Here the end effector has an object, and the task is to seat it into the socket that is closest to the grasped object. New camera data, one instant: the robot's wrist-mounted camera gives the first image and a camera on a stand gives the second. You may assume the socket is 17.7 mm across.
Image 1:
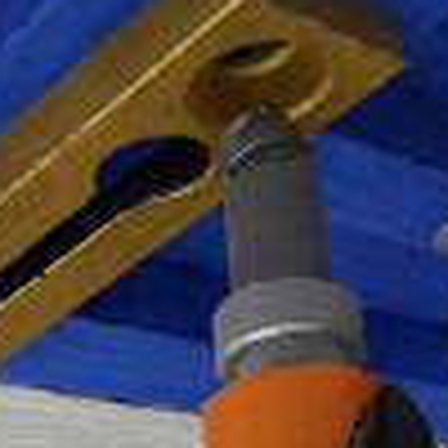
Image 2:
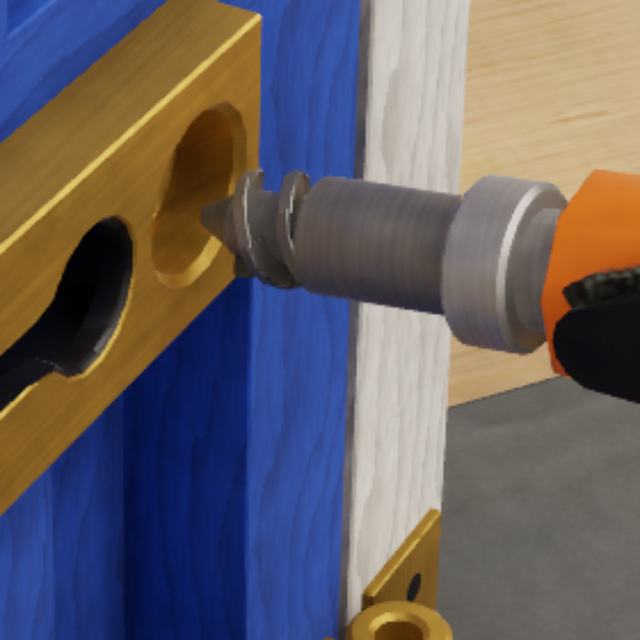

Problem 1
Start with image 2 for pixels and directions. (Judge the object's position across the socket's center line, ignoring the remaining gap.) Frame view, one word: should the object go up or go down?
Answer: up

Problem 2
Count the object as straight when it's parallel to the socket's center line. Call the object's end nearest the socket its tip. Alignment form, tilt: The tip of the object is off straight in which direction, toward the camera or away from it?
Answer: The tip is off straight by 7° away from the camera.

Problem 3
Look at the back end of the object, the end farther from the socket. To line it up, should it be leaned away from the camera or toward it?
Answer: Away

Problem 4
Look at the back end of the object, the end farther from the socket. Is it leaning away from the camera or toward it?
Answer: Toward it

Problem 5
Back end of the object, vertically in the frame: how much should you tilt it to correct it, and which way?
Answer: 7°, down
